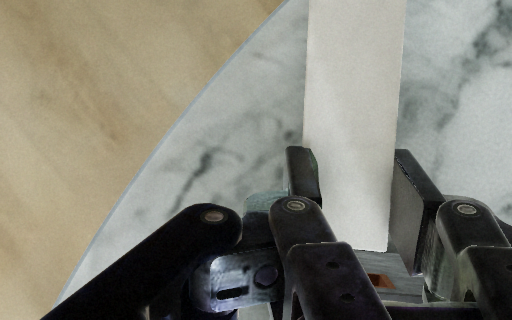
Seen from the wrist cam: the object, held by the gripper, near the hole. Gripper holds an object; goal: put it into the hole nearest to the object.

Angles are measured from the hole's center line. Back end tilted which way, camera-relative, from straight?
Toward the camera.
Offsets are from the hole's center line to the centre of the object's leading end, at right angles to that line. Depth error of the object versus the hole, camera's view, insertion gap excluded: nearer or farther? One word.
nearer
